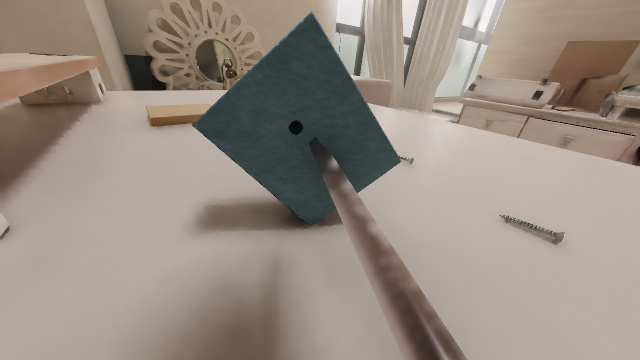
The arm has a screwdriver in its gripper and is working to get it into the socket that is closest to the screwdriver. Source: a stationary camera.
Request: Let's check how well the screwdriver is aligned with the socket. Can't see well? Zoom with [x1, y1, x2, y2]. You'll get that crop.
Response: [260, 100, 360, 200]
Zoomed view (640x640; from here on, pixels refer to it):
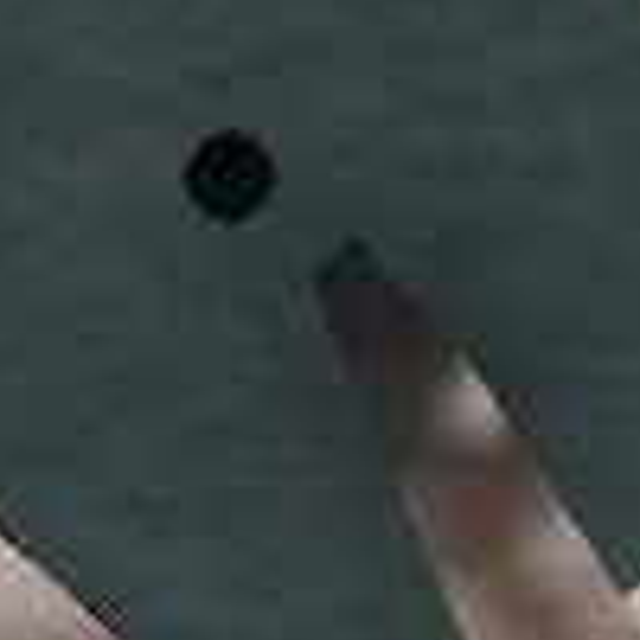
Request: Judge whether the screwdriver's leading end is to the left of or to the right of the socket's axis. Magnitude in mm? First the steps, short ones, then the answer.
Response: Leading end at x=342, y=254, socket at x=230, y=178
Gap along the axis ≈ 14.7 mm
Pushed straight in, it lands at x=307, y=181
Its miss has a component of 70.9 px right
Scale that way ≈ 15.39 px/mm
Offset = 70.9 / 15.39 = 4.6 mm
So: right, 4.6 mm
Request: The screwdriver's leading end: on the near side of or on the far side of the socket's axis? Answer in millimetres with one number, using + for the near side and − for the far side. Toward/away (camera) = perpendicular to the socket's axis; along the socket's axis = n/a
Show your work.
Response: Leading end at x=342, y=254, socket at x=230, y=178
Gap along the axis ≈ 14.7 mm
Pushed straight in, it lands at x=307, y=181
Its miss has a component of 31.1 px to the far side
Scale that way ≈ 15.24 px/mm
Offset = 31.1 / 15.24 = 2.0 mm
So: -2.0
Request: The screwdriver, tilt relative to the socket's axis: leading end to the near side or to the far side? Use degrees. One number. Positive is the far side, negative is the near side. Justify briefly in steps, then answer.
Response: If it were straight, the screwdriver would be seen about 21° from end-on
It's seen about 20° from end-on
Its back end leans 21 - 20 = 1° to the near side, so its leading end points to the far side
So: +1
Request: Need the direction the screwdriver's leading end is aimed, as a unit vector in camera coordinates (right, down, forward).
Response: [-0.19, -0.47, 0.86]
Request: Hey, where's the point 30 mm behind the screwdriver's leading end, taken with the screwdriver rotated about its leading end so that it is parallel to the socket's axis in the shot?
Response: x=466, y=517
